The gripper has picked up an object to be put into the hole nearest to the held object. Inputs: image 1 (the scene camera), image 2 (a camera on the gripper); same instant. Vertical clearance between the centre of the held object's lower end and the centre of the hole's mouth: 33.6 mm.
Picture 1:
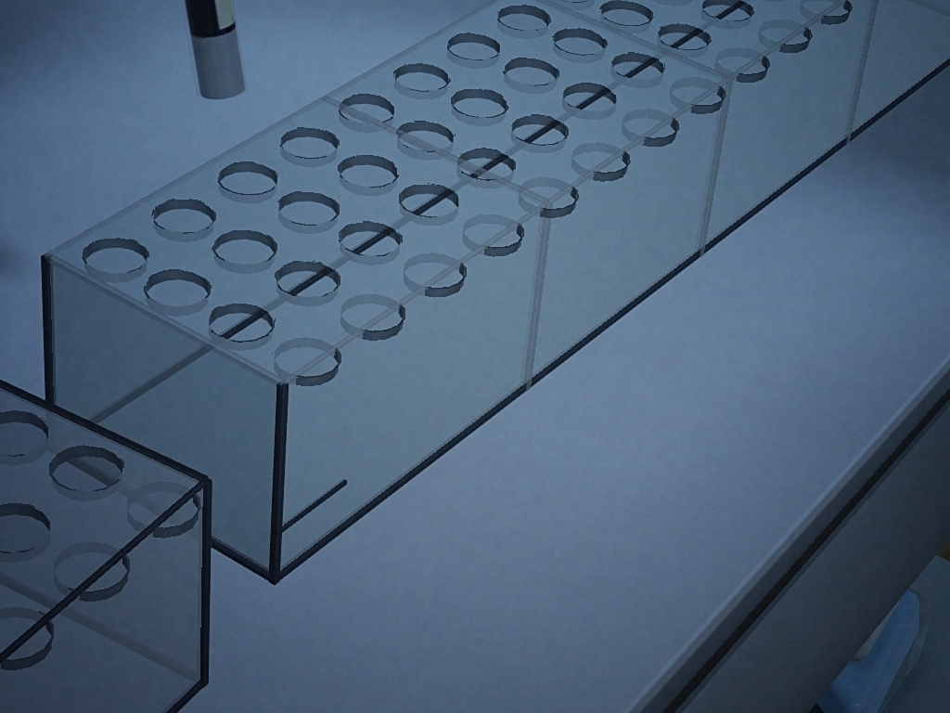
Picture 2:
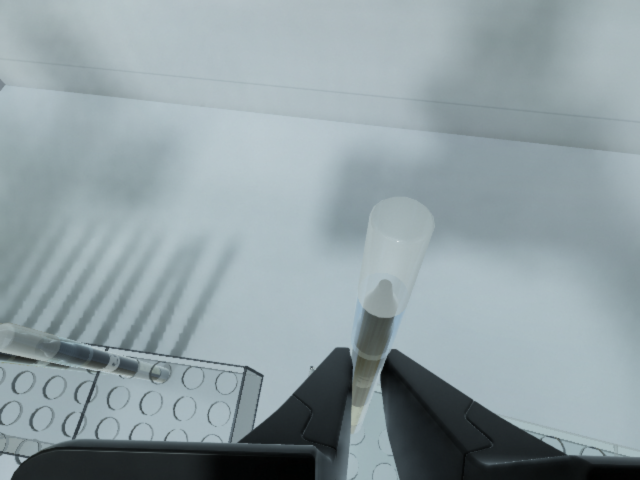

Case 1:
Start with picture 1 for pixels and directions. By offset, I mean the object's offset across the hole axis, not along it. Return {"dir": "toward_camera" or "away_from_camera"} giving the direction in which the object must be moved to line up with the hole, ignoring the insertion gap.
{"dir": "toward_camera"}

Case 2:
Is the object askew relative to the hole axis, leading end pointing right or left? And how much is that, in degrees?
Right, 9°

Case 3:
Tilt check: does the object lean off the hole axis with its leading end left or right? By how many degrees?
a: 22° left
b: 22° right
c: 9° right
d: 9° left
c

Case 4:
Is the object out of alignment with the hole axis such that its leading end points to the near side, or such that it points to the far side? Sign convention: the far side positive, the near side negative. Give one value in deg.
-9

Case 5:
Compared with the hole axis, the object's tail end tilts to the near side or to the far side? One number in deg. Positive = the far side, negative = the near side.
9

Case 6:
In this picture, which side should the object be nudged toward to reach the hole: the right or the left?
It should be nudged toward the right.

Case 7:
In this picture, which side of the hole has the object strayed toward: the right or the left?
It has strayed toward the left.

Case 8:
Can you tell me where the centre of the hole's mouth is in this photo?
[244, 247]

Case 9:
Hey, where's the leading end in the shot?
[222, 90]

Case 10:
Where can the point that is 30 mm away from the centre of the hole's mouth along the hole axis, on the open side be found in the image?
[247, 111]

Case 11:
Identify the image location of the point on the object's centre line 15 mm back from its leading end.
[210, 12]

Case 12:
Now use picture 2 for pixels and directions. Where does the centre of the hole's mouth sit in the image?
[353, 431]

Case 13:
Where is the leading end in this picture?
[350, 421]

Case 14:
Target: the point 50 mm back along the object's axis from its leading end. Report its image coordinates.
[360, 385]

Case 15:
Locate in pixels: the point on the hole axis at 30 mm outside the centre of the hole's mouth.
[353, 433]

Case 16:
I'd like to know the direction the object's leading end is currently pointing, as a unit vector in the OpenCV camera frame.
[0.01, 0.61, 0.79]

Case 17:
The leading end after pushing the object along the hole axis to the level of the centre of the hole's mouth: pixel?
[350, 421]

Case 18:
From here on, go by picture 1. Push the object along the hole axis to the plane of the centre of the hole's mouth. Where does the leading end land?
[221, 243]

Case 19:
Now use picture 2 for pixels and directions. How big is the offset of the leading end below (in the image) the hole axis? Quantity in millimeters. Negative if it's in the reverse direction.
-4.5

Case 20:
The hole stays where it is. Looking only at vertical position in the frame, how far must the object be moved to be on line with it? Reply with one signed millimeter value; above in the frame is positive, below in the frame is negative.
-4.5 mm
